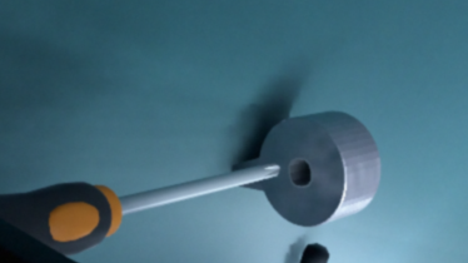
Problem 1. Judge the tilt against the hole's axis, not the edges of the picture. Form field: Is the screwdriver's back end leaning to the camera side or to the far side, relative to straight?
The back end leans 11.3° to the camera side.
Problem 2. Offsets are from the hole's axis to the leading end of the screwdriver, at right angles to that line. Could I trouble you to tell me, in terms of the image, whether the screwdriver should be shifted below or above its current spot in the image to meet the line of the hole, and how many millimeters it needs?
Below, 2.8 mm
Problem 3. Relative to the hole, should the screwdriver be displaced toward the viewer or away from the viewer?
Toward the viewer
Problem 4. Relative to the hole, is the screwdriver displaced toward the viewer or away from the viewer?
Away from the viewer
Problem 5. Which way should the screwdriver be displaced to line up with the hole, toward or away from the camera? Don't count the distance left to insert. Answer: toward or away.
toward
